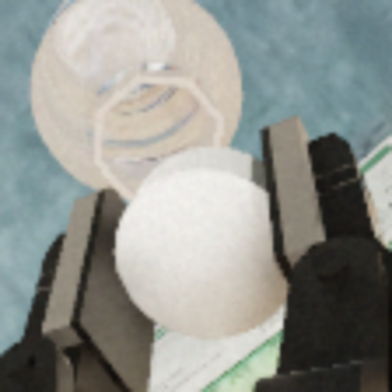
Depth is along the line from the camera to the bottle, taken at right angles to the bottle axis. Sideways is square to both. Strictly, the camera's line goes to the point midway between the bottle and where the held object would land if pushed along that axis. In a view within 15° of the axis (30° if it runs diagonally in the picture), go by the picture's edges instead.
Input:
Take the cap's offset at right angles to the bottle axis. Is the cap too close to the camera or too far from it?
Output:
Too far
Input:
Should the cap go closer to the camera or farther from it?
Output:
Closer
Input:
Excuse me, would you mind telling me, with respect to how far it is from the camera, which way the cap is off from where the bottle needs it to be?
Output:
Too far from the camera
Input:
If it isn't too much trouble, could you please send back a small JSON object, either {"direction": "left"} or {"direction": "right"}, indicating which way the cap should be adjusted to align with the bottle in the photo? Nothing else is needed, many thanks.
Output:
{"direction": "left"}
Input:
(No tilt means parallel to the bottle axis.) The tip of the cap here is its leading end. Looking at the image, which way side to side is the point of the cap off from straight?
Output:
Right
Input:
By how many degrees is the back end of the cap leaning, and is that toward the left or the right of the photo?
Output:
16°, toward the left.
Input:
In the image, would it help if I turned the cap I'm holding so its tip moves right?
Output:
No
